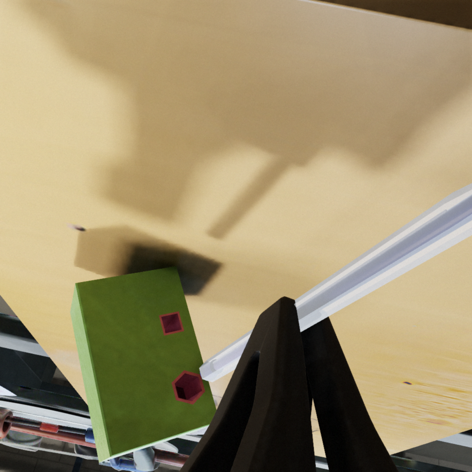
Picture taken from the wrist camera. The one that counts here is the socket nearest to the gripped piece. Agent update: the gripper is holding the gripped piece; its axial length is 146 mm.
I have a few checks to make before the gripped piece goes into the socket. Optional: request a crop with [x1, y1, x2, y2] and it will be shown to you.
[150, 320, 250, 420]
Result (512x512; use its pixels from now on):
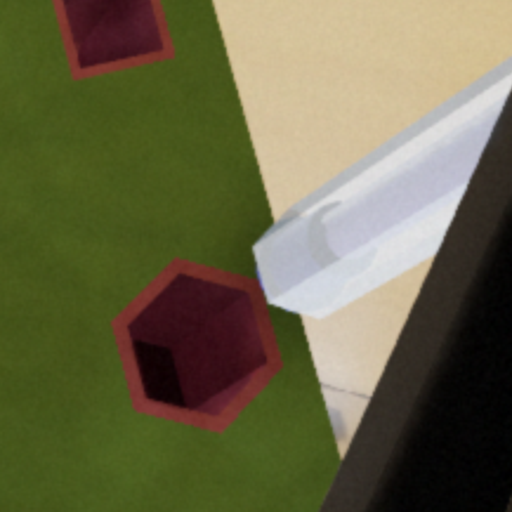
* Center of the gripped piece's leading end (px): [298, 273]
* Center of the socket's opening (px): [198, 344]
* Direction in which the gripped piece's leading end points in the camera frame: [-0.40, 0.44, 0.80]
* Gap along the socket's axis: 21.5 mm
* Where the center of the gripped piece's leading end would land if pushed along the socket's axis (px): [221, 328]
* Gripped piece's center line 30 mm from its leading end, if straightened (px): [434, 176]
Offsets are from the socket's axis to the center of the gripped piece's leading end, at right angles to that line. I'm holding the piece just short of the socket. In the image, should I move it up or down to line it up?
down
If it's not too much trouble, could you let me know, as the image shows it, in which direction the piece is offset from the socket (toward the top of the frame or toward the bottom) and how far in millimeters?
Toward the top of the frame, 1.3 mm
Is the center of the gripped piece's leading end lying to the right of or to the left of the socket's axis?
Right
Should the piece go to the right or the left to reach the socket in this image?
The left
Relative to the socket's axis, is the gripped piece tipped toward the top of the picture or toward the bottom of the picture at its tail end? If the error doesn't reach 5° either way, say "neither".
neither
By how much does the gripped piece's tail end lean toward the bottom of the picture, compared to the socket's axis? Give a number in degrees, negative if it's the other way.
-1
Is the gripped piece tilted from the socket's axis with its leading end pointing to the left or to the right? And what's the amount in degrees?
Left, 4°
